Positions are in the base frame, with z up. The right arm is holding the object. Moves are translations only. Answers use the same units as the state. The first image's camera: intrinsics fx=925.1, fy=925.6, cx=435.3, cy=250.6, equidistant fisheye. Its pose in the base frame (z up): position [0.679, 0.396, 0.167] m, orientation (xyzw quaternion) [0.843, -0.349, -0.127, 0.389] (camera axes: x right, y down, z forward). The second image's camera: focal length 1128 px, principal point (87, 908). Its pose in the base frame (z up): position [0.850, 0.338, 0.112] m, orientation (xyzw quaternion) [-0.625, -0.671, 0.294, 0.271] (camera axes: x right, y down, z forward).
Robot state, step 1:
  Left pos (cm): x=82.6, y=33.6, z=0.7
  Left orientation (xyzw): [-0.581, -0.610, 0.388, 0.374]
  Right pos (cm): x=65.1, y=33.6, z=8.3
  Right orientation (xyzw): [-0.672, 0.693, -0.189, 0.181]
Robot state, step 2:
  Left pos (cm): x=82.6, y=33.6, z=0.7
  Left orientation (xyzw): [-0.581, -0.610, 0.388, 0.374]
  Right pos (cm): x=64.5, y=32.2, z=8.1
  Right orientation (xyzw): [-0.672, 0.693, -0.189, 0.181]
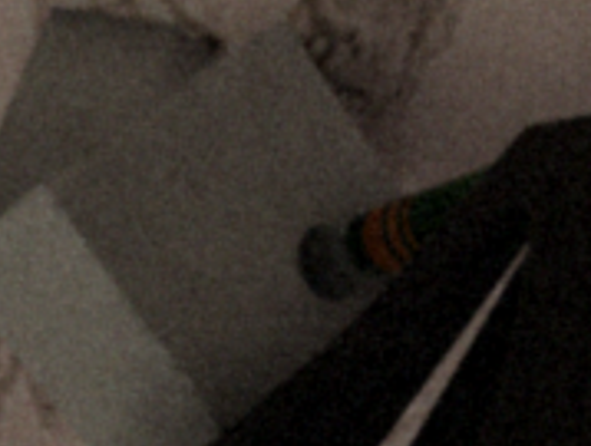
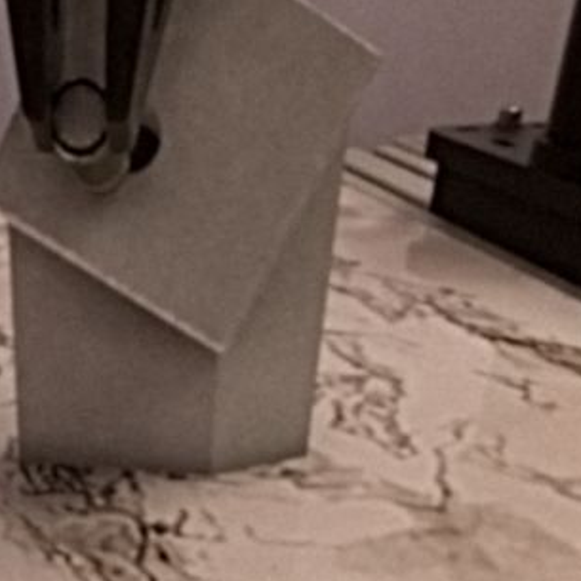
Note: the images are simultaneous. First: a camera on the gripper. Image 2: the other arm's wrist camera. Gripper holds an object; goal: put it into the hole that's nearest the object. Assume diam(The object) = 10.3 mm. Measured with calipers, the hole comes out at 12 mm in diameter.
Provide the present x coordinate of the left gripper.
82.6 cm

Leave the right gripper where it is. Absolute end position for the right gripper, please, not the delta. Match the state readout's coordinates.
x=64.5, y=32.2, z=8.1

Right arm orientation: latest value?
[-0.672, 0.693, -0.189, 0.181]

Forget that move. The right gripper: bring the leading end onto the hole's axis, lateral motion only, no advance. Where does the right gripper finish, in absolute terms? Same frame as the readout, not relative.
x=64.4, y=32.7, z=8.6

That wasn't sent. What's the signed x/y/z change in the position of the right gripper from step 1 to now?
x=-0.6, y=-1.4, z=-0.2
